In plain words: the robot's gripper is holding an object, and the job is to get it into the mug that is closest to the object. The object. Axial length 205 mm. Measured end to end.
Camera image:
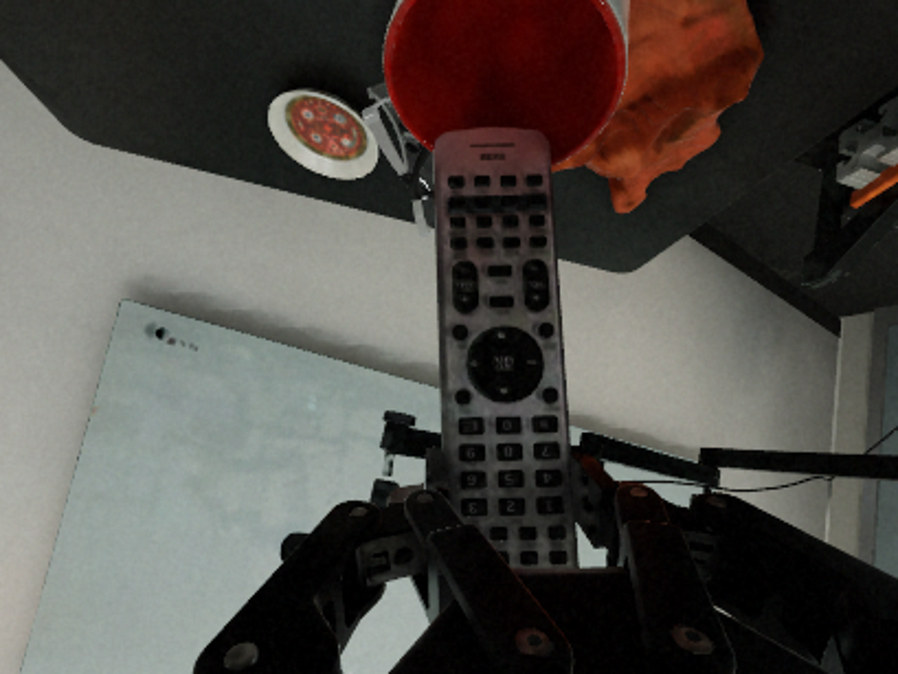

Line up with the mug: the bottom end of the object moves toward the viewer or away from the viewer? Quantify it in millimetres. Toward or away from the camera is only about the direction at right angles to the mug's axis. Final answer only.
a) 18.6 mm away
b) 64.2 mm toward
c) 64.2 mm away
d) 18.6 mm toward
d

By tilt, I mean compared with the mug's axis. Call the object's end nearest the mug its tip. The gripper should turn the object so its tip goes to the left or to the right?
So the tip goes to the right.

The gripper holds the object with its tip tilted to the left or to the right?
The tip is tilted to the left.

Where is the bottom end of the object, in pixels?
(487,138)

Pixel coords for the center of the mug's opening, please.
(498,94)

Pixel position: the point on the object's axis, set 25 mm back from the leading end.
(490,192)

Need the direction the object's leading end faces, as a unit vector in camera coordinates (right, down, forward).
[-0.03, -0.99, 0.13]

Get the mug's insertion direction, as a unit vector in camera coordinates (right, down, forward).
[0.18, -0.98, 0.10]

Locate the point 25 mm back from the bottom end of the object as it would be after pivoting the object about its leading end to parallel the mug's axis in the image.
(477,192)

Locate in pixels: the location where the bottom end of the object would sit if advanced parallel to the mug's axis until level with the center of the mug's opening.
(488,132)
